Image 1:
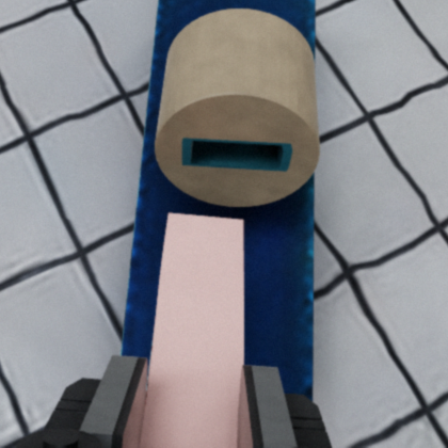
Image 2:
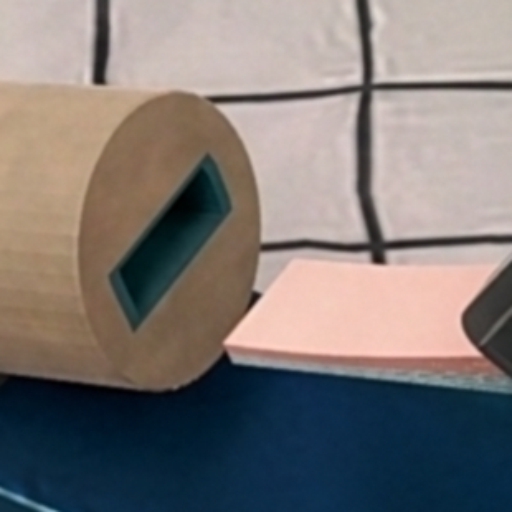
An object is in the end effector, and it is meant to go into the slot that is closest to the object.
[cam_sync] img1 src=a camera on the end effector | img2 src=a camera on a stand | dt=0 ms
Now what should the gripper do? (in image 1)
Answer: Tilt the object's back end 4° away from the viewer, pivoting on its leading end. Shift the object 6.9 mm to the right and 5.3 mm toward the viewer. Then push it straight in.
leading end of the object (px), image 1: (205, 220)
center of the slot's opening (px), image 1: (236, 154)
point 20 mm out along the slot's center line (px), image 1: (234, 214)
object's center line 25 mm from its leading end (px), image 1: (199, 302)
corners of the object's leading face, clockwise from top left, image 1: (168, 212), (243, 218), (242, 228), (168, 222)
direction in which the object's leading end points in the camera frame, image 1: [0.05, -0.66, 0.75]
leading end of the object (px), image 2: (262, 310)
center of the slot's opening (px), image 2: (172, 240)
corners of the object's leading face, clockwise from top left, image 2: (291, 258), (301, 278), (233, 364), (222, 343)
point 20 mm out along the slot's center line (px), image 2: (285, 250)
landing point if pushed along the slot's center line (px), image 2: (160, 300)
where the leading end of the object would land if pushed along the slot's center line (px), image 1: (209, 167)
